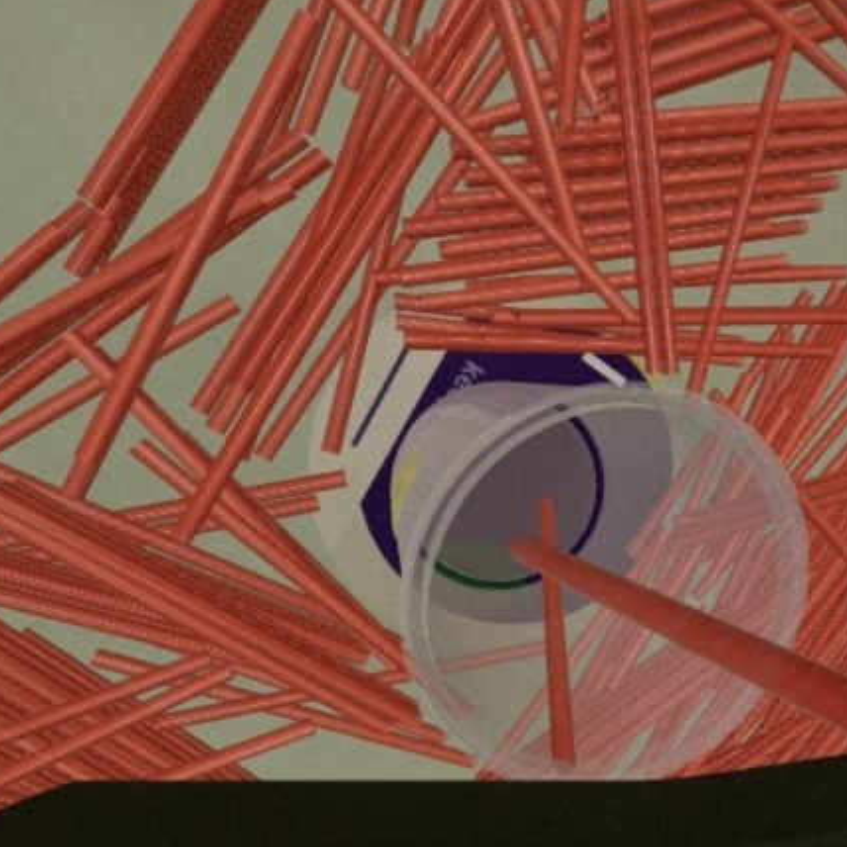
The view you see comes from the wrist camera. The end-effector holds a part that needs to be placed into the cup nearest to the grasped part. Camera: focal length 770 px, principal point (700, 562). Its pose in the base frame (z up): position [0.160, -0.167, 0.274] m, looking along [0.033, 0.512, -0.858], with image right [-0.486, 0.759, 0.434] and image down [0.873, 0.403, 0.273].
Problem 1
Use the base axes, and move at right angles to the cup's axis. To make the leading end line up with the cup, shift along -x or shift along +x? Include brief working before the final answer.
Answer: Move right ≈ 22.9 mm, along [-0.54, 0.84, 0.00]
Move down in the image ≈ 16.1 mm, along [0.84, 0.54, 0.00]
x: 22.9 × -0.54 + 16.1 × 0.84 = 1.2 mm
=> +x

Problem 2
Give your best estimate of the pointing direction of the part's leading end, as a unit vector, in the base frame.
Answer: [0.13, -0.10, -0.99]

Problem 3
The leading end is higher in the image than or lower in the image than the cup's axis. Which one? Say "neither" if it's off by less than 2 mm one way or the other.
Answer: higher

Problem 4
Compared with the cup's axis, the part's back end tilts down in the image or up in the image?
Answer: up

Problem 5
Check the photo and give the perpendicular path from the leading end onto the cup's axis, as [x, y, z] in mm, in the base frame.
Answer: [1.2, 28.0, 0.0]

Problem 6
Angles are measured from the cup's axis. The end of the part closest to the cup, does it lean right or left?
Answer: It leans left.

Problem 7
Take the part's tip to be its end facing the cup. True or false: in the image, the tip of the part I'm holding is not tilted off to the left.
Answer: False

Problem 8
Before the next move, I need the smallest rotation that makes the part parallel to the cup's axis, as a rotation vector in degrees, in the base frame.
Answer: [6, 7, 0]

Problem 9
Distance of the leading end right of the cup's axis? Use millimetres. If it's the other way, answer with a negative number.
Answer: -22.9

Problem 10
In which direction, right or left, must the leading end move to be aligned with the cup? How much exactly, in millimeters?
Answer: right, 22.9 mm
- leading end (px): (522, 547)
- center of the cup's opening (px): (630, 602)
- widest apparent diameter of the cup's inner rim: 391 px
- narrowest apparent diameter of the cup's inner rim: 343 px
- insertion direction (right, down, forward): [-0.43, -0.27, 0.86]
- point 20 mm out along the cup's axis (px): (666, 635)
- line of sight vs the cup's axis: 28°
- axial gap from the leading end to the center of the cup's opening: 2.6 mm
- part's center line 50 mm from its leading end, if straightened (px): (606, 639)
